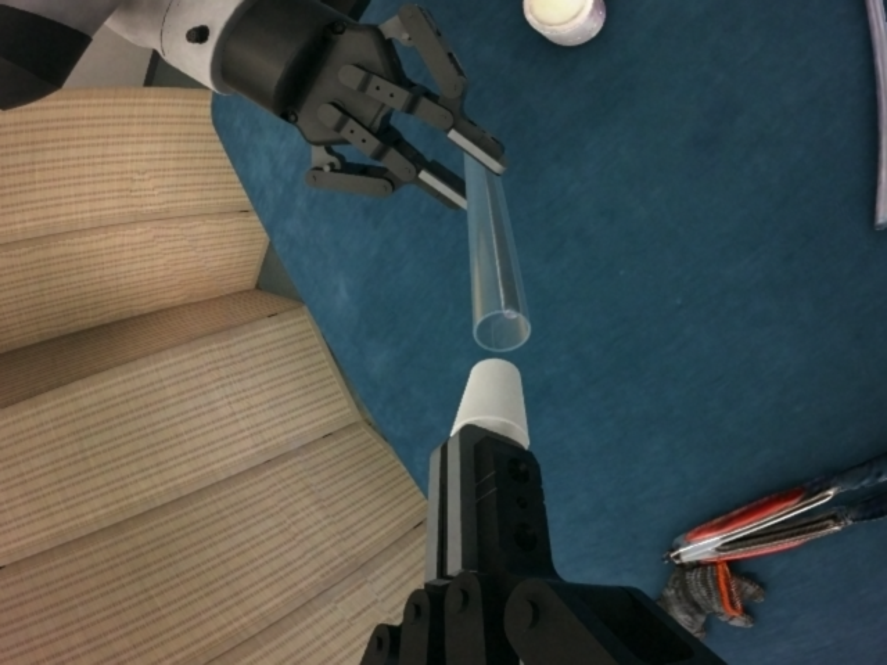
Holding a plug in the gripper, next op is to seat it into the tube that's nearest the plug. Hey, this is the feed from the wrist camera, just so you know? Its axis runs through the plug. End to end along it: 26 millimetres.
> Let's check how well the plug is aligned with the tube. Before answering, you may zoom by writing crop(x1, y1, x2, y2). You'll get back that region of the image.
crop(360, 210, 630, 480)
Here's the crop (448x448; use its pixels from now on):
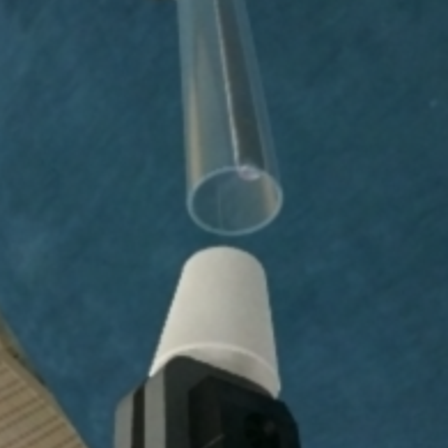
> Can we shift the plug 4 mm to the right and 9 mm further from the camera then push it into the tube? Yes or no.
No. Tilt the plug's tail end 6.3 degrees to the right and 6.2 degrees further from the camera, pivoting on its leading end. Then make that move, and push it straight in.
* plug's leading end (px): [224, 275]
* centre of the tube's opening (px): [235, 203]
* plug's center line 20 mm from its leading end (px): [216, 360]
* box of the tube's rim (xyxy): [193, 171, 277, 232]
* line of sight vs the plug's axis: 44.3 degrees
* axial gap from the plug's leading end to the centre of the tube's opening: 27 mm
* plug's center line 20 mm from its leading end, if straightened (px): [230, 367]
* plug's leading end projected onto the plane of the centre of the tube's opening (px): [215, 174]
